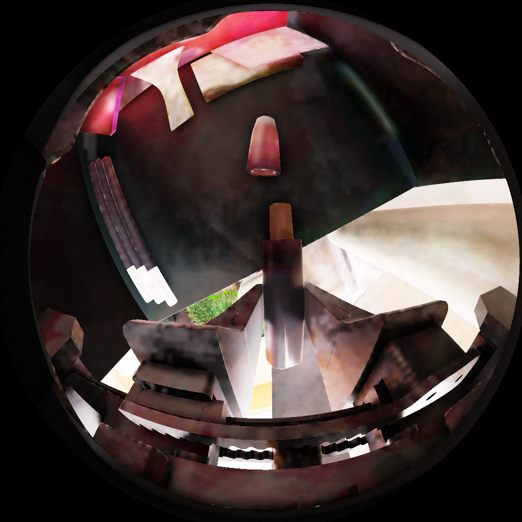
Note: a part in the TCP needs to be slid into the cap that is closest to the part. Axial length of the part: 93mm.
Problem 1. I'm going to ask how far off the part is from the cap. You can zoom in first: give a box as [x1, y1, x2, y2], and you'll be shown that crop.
[190, 140, 350, 300]
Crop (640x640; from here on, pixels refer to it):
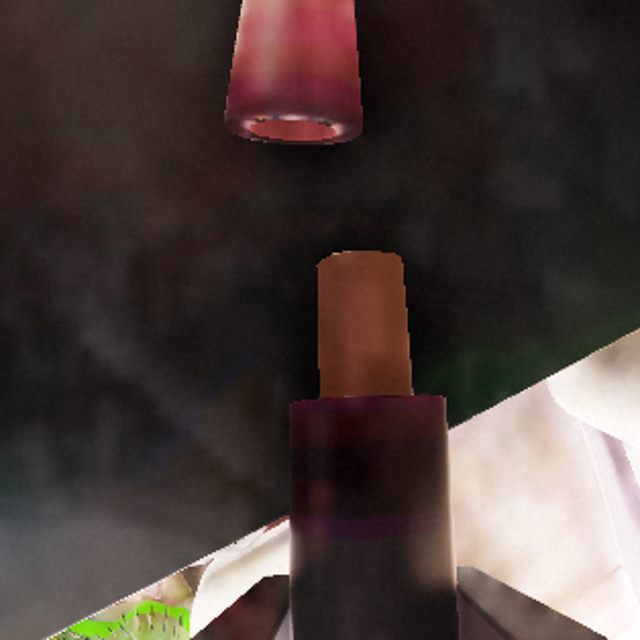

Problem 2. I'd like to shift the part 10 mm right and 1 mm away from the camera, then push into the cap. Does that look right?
No. That move goes the wrong way. Swing the part's tail end 6° left and 9° away from the camera, pivoting on its leading end. Move the part 10 mm left and 1 mm away from the camera. Then guide it straight in.

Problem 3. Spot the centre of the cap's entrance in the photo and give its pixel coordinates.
(293,130)

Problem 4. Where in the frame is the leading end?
(359,259)

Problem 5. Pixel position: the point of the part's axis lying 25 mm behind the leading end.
(368,441)

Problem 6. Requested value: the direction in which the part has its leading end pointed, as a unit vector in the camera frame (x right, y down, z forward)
[-0.05, -1.00, -0.07]

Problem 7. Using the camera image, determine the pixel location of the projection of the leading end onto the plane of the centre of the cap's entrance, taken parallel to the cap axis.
(364,132)

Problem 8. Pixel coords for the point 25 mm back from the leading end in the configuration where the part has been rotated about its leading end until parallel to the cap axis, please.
(349,439)
